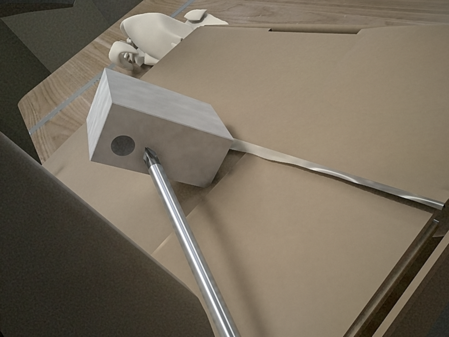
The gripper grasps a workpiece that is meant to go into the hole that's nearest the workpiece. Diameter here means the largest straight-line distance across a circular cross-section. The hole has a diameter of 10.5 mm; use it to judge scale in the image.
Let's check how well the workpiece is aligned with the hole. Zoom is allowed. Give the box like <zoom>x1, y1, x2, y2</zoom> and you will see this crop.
<zoom>90, 100, 200, 210</zoom>
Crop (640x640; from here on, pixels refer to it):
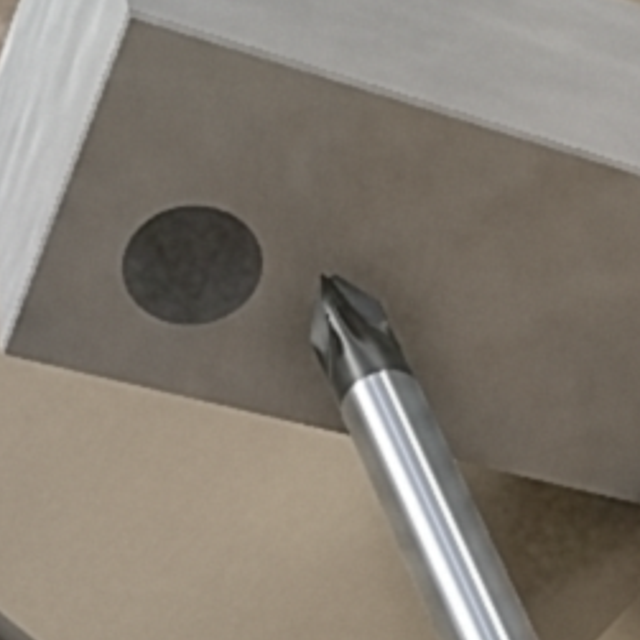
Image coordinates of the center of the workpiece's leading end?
(327, 281)
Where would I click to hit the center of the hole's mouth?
(192, 265)
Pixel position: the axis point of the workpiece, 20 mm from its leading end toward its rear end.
(405, 456)
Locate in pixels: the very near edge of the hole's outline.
(176, 206)
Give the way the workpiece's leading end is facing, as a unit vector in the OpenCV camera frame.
[-0.40, -0.66, 0.63]
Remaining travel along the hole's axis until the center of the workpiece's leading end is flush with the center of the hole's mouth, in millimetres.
3 mm
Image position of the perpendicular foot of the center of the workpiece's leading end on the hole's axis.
(196, 282)
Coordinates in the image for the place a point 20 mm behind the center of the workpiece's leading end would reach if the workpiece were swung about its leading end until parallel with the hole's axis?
(370, 422)
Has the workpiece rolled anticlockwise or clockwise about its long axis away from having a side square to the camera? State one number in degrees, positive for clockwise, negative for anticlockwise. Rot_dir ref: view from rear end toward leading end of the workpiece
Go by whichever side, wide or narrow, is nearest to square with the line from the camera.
33
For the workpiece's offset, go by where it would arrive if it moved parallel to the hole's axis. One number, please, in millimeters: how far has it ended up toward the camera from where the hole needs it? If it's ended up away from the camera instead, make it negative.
-3 mm
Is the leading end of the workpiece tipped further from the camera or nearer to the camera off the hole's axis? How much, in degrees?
12° nearer
